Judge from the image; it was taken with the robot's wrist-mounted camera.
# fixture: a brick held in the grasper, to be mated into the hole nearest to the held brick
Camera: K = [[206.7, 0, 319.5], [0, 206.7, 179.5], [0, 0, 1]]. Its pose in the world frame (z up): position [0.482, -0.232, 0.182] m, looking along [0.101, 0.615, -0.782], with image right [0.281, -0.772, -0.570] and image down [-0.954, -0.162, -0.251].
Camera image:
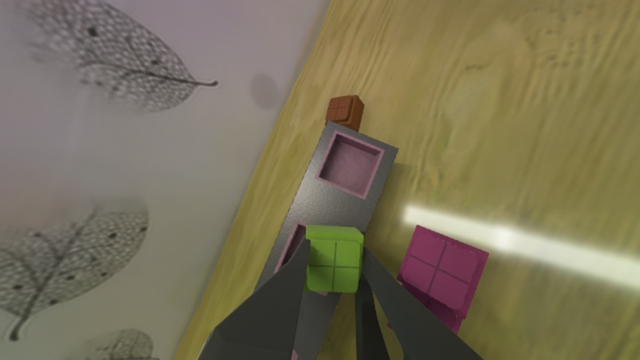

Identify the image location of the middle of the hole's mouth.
(311, 257)

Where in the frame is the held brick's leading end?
(329, 250)

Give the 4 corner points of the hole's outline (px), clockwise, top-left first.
(298, 223), (344, 243), (324, 292), (277, 271)

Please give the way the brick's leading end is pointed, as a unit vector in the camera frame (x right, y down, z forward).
[-0.05, 0.01, 1.00]

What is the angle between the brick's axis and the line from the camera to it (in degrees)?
19°

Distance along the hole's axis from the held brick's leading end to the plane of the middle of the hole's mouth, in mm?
Can't tell exactly from nearly end-on: about 0 to 15 mm. A side view would settle it.

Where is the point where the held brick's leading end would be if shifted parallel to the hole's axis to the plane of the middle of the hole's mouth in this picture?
(328, 246)

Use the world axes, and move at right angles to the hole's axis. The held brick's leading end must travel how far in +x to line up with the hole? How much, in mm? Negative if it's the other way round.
-10.2

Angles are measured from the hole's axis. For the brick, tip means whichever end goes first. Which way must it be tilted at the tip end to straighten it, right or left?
right

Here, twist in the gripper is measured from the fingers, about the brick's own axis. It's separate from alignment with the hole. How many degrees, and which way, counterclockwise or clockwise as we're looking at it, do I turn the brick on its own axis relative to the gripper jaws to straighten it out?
9 degrees clockwise

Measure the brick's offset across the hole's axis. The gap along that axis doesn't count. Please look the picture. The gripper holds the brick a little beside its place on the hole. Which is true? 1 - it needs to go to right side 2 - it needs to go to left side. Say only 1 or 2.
2

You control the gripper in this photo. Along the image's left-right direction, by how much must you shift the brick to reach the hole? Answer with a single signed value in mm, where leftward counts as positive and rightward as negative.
+12.4 mm

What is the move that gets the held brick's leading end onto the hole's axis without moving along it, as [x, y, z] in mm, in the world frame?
[-10.2, 8.0, 5.9]

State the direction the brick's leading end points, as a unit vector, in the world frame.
[0.08, 0.65, -0.75]

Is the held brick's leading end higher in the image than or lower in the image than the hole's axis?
Higher

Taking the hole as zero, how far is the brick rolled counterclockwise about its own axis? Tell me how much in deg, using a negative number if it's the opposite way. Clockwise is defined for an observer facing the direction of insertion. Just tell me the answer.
19

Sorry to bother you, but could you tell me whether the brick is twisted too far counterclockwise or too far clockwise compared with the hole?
Counterclockwise

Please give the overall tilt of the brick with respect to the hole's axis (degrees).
7°

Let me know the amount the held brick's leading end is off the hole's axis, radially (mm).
14.2 mm
